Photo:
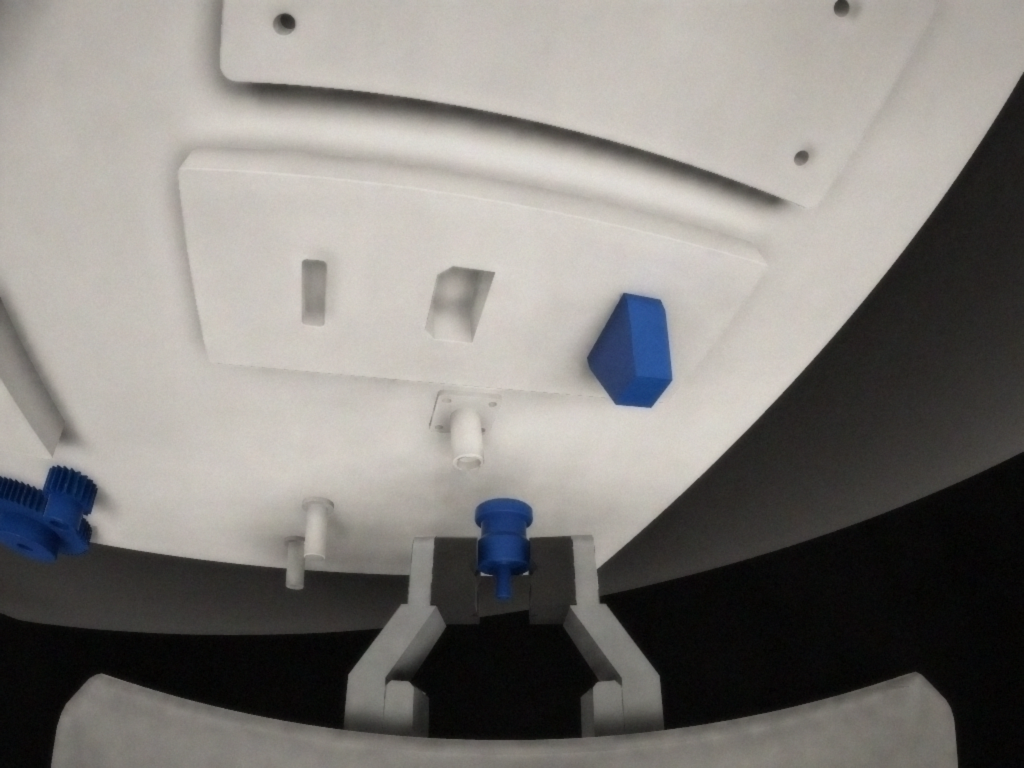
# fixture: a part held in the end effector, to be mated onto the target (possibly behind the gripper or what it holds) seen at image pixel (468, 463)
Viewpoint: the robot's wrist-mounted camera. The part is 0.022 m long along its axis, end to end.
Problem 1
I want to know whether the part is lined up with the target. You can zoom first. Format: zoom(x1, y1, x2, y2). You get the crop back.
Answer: zoom(380, 450, 620, 690)
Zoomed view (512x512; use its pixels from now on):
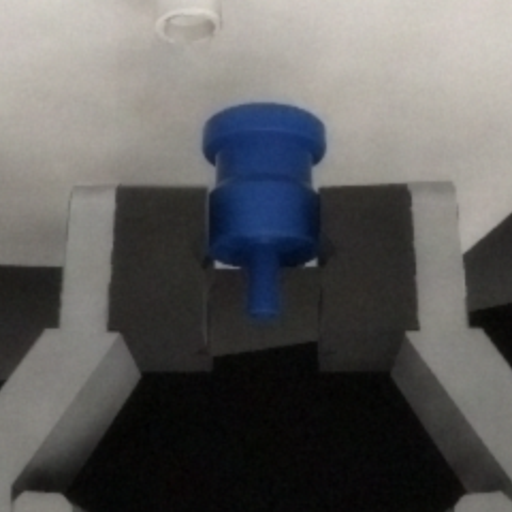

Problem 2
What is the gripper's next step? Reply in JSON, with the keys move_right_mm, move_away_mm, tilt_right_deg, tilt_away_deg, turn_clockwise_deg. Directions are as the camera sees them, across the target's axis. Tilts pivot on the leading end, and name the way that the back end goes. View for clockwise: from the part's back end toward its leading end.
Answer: {"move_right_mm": -7.6, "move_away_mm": -0.2, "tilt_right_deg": 6, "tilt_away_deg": 0, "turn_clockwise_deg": 0}
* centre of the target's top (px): x=189, y=28
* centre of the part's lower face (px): x=264, y=128
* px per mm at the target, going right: 8.2
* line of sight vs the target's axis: 60°
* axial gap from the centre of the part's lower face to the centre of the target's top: 14.1 mm
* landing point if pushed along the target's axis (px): x=251, y=23
